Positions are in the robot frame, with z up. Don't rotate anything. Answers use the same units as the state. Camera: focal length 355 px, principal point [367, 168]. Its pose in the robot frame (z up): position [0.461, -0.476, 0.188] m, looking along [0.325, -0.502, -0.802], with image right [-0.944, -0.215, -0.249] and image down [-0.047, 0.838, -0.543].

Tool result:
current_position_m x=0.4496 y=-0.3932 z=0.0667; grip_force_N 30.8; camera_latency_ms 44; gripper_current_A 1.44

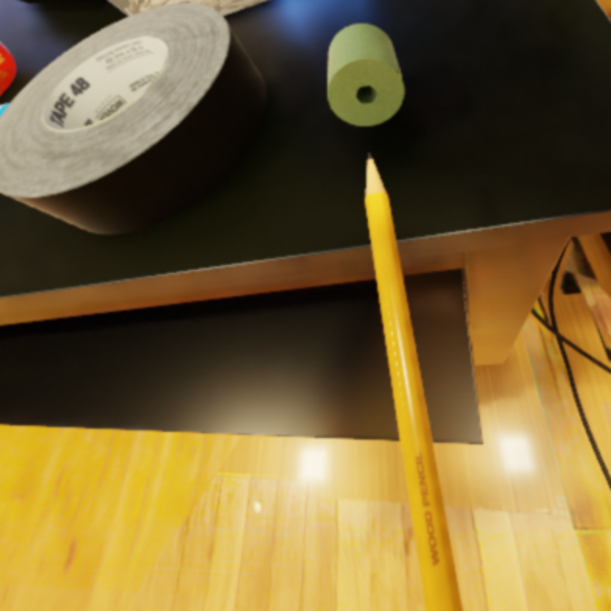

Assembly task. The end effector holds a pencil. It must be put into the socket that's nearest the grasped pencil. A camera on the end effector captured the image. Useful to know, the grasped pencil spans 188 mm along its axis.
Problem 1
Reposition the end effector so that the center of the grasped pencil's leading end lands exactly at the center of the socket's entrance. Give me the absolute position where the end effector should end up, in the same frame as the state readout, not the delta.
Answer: x=0.4637 y=-0.4345 z=0.0530
